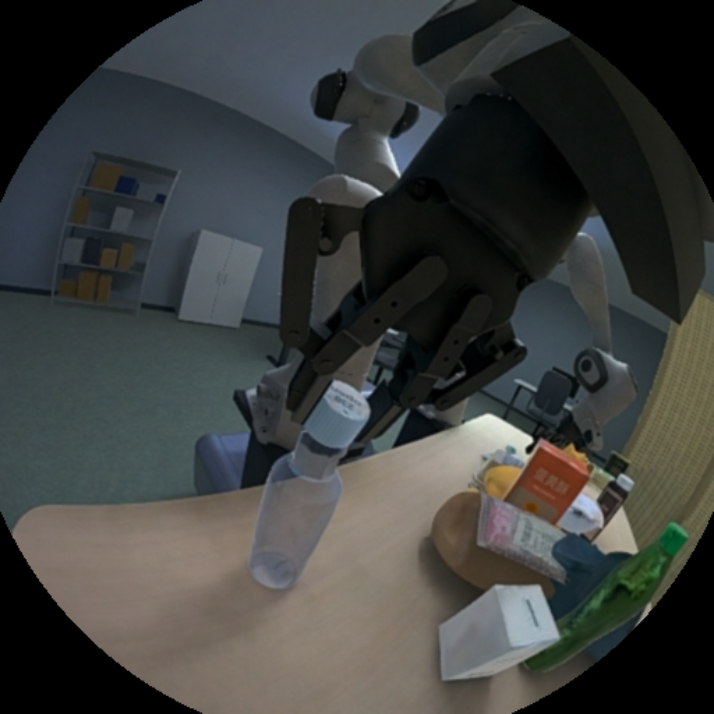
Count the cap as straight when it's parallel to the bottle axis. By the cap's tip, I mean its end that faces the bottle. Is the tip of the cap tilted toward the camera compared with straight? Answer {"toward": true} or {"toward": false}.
{"toward": false}
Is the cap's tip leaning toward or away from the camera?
It's leaning away from the camera.
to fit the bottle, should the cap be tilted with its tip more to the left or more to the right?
right
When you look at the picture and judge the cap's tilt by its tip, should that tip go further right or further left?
The tip should go further right.
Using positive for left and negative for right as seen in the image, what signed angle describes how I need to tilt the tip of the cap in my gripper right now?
-12°
